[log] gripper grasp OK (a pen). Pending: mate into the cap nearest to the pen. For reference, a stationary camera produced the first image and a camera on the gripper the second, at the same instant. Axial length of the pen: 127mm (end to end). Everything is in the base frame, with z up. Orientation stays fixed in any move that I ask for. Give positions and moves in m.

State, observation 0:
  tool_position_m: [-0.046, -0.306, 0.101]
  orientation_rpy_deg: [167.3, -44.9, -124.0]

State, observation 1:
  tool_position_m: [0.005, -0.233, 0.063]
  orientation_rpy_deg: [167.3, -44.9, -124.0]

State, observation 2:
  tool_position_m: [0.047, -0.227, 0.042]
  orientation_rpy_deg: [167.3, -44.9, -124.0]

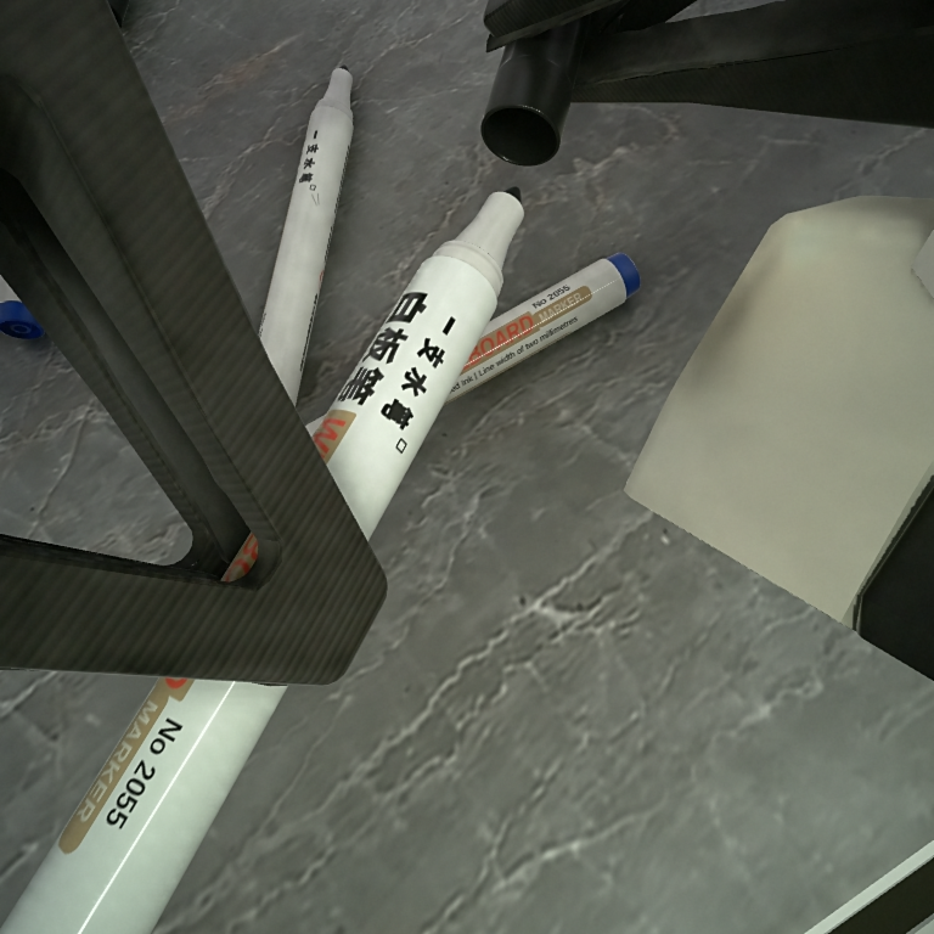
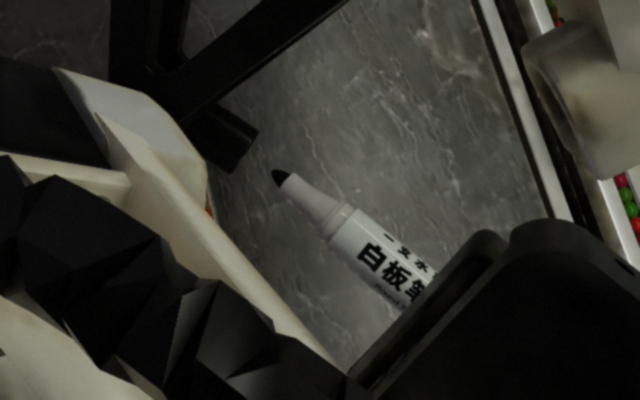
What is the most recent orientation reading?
[167.3, -44.9, -124.0]
